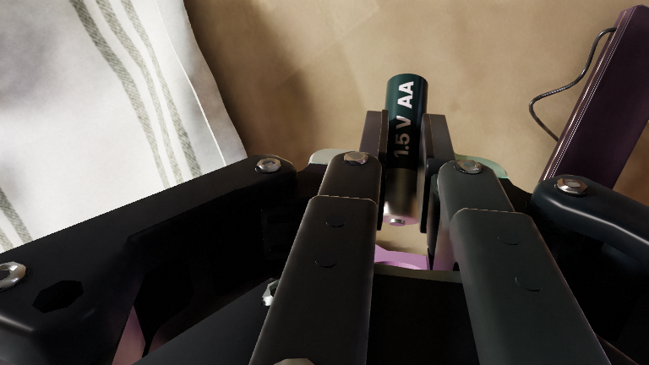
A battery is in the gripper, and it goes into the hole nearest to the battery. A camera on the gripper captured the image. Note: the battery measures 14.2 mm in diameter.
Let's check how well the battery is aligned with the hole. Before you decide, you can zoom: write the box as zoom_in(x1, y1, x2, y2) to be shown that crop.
zoom_in(190, 20, 500, 330)
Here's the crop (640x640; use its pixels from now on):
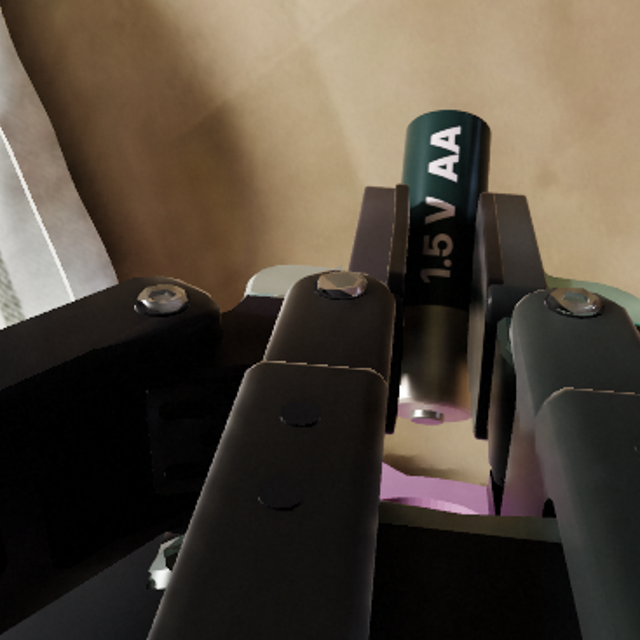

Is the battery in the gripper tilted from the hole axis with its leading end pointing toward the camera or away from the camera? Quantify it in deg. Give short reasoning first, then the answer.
If it were straight, the battery would be seen about 78° from end-on
It's seen about 101° from end-on
Its rear end leans 101 - 78 = 23° away from the camera, so its leading end points toward the camera
So: 23° toward

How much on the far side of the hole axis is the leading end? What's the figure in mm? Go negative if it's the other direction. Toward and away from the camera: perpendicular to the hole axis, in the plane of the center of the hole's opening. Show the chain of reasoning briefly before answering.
Leading end at (426, 422), hole at (422, 516)
Gap along the axis ≈ 16.5 mm
Pushed straight in, it lands at (419, 526)
Its miss has a component of 10.5 px toward the camera
Scale that way ≈ 2.08 px/mm
Offset = 10.5 / 2.08 = 5.0 mm
So: -5.0

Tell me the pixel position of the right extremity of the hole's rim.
(486, 523)

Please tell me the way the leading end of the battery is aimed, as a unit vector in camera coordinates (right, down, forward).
[-0.12, 0.95, -0.28]

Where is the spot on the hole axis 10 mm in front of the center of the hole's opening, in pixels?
(426, 455)

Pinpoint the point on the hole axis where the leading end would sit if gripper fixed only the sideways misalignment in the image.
(429, 415)

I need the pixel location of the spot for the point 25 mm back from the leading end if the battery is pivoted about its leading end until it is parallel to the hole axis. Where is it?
(437, 256)
